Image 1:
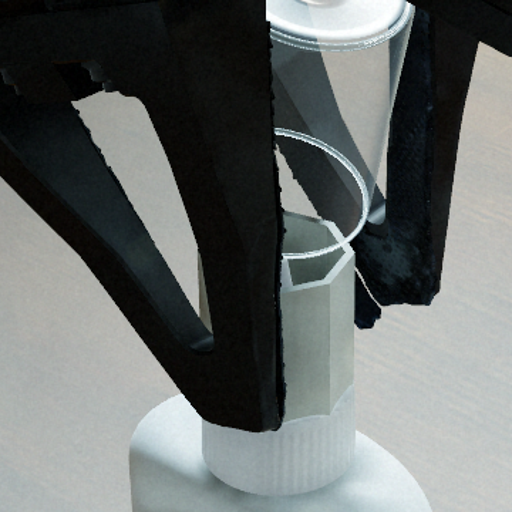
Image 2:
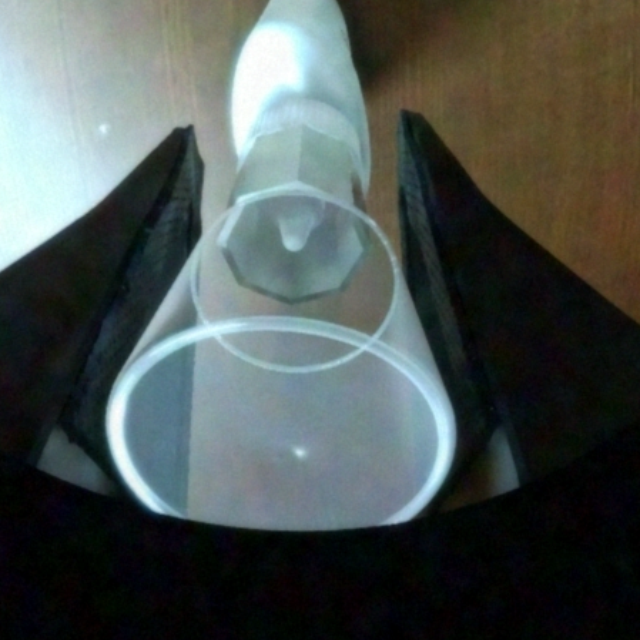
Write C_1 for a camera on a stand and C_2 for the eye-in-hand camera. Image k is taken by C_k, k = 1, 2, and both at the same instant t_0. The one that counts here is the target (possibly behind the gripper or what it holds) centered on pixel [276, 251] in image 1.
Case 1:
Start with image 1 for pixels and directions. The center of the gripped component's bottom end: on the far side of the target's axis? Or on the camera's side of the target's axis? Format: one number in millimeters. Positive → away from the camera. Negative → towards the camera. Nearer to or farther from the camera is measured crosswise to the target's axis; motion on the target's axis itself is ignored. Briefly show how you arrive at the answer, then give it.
Image 1: leading end at (274, 192), target at (276, 251)
Image 2: leading end at (294, 285), target at (293, 247)
Let g be the gap along the axis, d the offset away from image 1's camera, and s the offset to the right in image 1
s ≈ -0.2 mm
In image 1 it looks 9.4 mm out along the axis: 0.84 g + 0.55 d = 9.4
In image 2 it looks 0.6 mm across the axis (right is positive): -0.65 d - 0.76 s = 0.6
Solving: g = 11.6 mm, d = -0.7 mm
=> -0.7
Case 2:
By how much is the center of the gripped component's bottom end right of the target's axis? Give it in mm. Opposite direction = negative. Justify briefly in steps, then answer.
Leading end at (274, 192), target at (276, 251)
Gap along the axis ≈ 11.6 mm
Pushed straight on, it lands at (275, 253)
Its miss has a component of 1.1 px left
Scale that way ≈ 6.13 px/mm
Offset = 1.1 / 6.13 = 0.2 mm
=> -0.2
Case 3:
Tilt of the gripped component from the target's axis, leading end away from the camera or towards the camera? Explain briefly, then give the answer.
If it were straight, the gripped component would be seen about 58° from end-on
It's seen about 49° from end-on
Its tail end leans 58 - 49 = 9° towards the camera, so its leading end points away from the camera
=> away
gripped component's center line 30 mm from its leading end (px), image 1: (304, 45)
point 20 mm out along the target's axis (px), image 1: (274, 145)
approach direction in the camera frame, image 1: [0.01, 0.82, 0.58]
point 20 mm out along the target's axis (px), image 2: (288, 321)
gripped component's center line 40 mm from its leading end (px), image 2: (279, 447)
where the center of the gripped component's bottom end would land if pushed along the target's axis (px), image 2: (297, 245)
